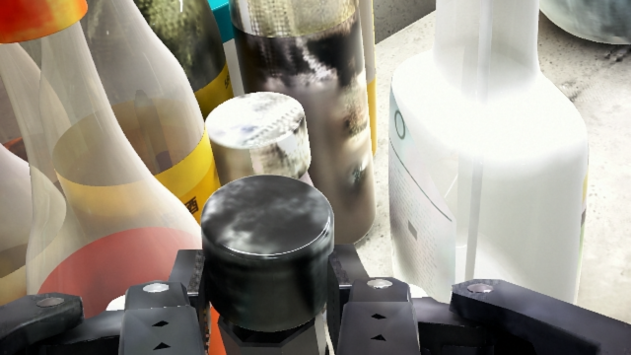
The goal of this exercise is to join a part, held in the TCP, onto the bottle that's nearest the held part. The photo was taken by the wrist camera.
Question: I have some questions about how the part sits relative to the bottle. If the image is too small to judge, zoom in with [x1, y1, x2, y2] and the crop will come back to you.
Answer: [130, 105, 380, 355]
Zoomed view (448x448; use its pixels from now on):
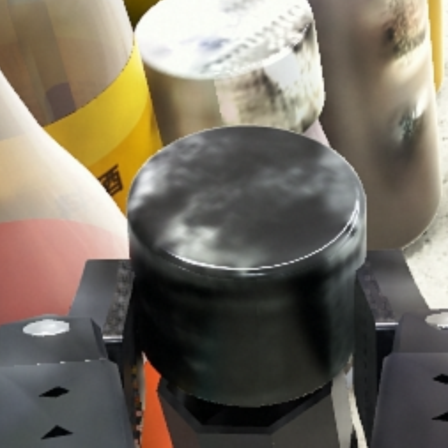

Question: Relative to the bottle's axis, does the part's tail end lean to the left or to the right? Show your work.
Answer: Lower end at [250, 320]
20 mm back along its center line: [246, 217]
If it were straight, that would be at [228, 220]
The difference has a component of 17.9 px to the right
At about 7.25 px/mm, that's 17.9 / 7.25 = 2.5 mm
Its tail end leans asin(2.5 / 20) = 7° that way, so its lower end points to the left
Answer: right

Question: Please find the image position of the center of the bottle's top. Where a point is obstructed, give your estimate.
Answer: [249, 364]

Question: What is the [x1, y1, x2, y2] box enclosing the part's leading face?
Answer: [137, 244, 363, 407]

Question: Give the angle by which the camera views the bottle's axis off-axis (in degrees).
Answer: 43°

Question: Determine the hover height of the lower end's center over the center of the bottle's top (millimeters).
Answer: 8.7 mm

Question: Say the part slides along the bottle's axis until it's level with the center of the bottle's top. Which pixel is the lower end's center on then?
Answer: [258, 359]
